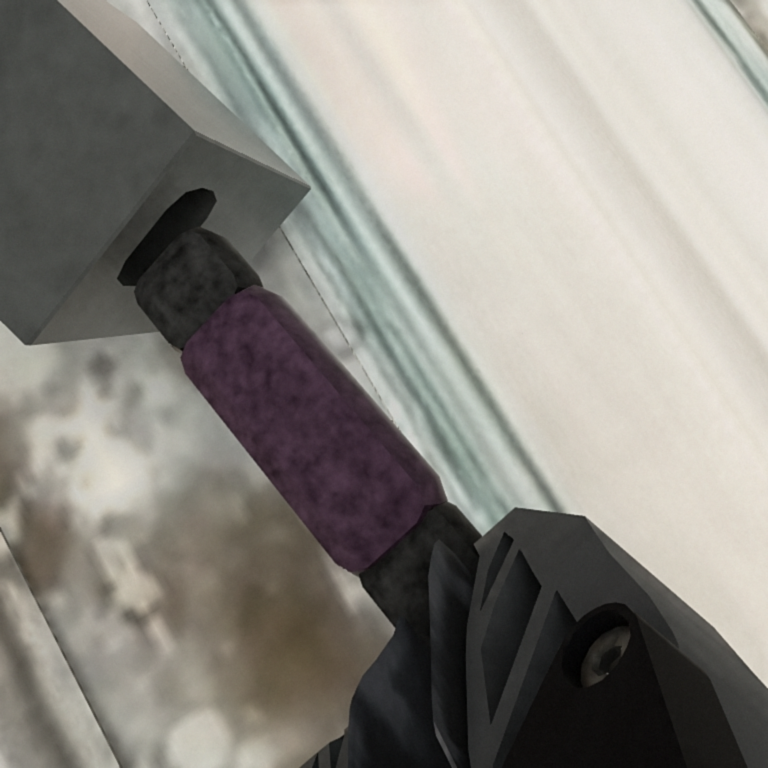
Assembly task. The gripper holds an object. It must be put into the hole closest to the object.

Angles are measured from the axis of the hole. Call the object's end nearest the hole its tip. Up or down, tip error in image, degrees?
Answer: Up 6°

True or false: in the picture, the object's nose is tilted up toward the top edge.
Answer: True

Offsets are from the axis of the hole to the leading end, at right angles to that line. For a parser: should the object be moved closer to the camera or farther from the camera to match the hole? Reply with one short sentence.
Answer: It should be moved farther from the camera.

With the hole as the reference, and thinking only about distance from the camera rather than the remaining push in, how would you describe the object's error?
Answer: Closer to the camera than the target

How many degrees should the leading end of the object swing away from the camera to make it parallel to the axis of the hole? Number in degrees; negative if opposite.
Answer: -11

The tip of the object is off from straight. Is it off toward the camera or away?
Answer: away

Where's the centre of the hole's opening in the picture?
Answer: (168,238)

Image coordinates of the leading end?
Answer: (171,257)

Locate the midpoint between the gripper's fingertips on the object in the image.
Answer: (441,570)

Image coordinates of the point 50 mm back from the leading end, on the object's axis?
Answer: (358,485)

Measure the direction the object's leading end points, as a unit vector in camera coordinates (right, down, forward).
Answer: [-0.64, -0.73, 0.24]

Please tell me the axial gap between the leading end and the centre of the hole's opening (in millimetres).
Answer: 4 mm

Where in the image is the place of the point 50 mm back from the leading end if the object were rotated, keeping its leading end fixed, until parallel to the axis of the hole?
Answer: (386,465)

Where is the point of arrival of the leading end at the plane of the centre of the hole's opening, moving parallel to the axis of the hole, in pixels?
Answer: (155,242)
